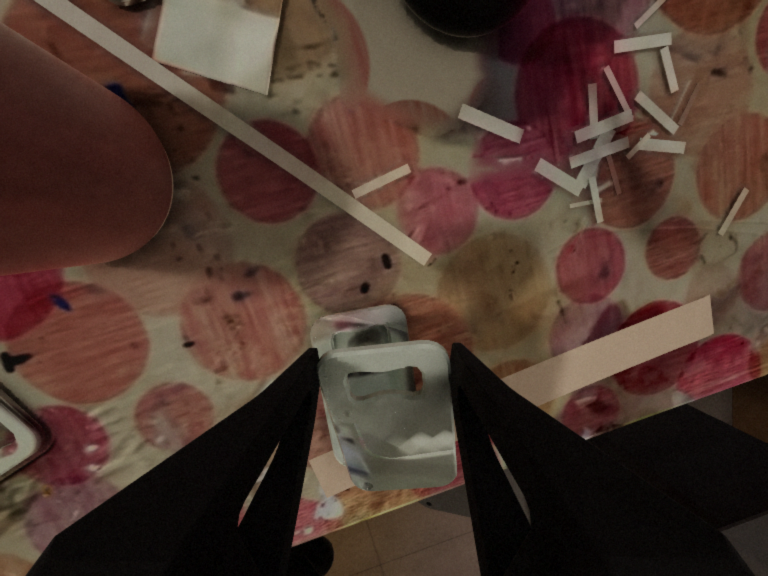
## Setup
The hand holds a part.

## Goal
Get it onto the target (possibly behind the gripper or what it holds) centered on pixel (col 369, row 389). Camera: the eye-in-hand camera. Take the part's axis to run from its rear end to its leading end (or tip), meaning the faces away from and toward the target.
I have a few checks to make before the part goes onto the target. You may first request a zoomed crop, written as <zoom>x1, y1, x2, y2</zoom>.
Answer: <zoom>190, 186, 580, 576</zoom>
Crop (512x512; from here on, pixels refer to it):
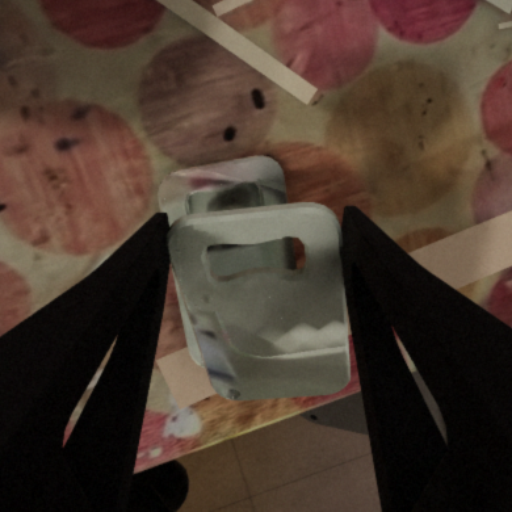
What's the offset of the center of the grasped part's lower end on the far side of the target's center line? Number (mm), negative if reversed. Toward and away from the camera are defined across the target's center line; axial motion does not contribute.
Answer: -0.4
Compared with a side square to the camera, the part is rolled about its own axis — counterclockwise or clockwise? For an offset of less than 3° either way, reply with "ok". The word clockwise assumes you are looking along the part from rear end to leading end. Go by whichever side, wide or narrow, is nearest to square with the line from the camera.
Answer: counterclockwise
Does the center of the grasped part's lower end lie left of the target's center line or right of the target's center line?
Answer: right
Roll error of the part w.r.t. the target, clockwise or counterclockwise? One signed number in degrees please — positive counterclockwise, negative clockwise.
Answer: 1
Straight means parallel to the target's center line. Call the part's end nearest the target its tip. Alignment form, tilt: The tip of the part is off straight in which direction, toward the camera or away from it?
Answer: The tip is off straight by 16° toward the camera.
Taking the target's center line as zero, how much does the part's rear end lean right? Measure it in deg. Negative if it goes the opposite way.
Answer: -13
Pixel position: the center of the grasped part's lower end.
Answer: (267, 309)
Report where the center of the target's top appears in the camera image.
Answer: (235, 267)
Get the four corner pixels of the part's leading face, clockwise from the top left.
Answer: (160, 214), (337, 195), (350, 382), (217, 391)
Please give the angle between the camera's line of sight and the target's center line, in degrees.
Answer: 28°
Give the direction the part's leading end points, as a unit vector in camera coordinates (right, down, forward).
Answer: [0.02, -0.47, 0.88]
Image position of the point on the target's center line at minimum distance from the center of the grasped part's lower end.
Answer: (246, 317)
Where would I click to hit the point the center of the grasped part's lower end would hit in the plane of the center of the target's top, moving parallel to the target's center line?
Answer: (252, 261)
